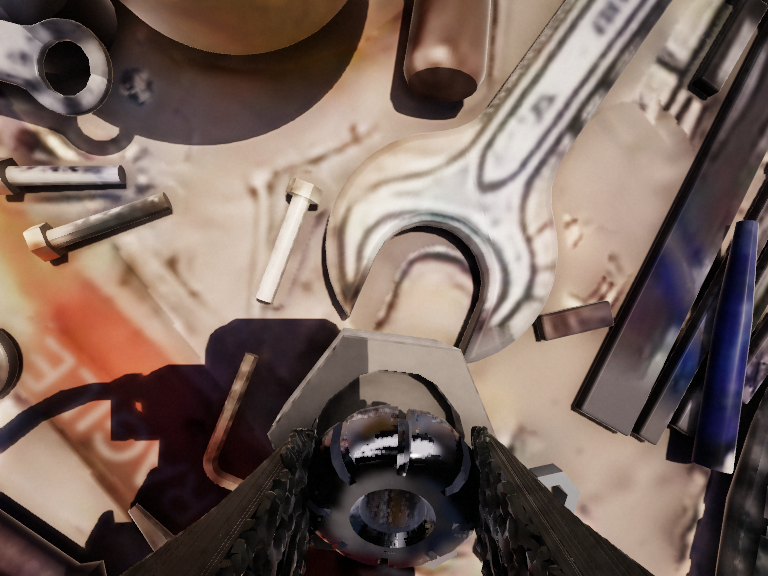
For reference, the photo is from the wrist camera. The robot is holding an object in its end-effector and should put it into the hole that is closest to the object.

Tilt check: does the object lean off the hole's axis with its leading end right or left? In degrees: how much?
right, 14 deg
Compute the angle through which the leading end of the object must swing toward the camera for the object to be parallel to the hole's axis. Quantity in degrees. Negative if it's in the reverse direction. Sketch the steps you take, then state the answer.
Leading end at x=393, y=460
10 mm back along its center line: x=392, y=496
If it were straight, that would be at x=398, y=478
The difference has a component of 17.6 px away from the camera
At about 4.57 px/mm, that's 17.6 / 4.57 = 3.9 mm
Its back end leans asin(3.9 / 10) = 23° that way, so its leading end points toward the camera
Answer: -23
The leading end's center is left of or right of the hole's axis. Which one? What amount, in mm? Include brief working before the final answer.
Leading end at x=393, y=460, hole at x=389, y=447
Gap along the axis ≈ 9.3 mm
Pushed straight in, it lands at x=389, y=447
Its miss has a component of 0.5 px left
Scale that way ≈ 3.78 px/mm
Offset = 0.5 / 3.78 = 0.1 mm
Answer: left, 0.1 mm
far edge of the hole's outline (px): x=412, y=521
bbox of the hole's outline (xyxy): [311, 369, 464, 525]
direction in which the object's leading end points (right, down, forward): [0.03, -0.41, 0.91]
